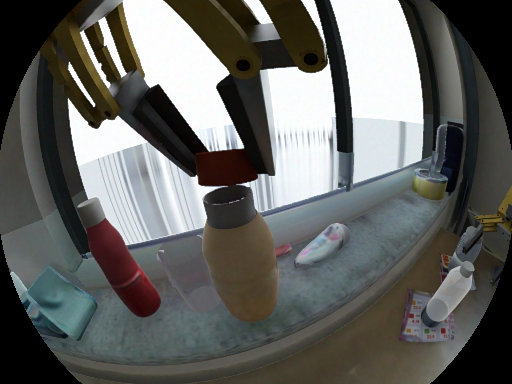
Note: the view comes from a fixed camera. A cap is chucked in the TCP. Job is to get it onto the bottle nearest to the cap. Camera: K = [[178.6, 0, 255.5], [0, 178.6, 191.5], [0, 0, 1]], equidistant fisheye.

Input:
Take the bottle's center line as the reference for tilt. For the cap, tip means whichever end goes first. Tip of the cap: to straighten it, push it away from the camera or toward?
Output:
Away
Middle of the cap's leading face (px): (228,180)
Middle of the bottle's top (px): (227,193)
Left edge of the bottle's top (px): (201,198)
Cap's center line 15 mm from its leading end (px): (225,157)
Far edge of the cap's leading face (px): (226,176)
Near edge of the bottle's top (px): (228,204)
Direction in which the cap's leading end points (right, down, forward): [0.07, 0.97, 0.24]
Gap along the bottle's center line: 11 mm
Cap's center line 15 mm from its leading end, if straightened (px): (224,158)
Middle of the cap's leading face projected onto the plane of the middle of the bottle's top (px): (230,194)
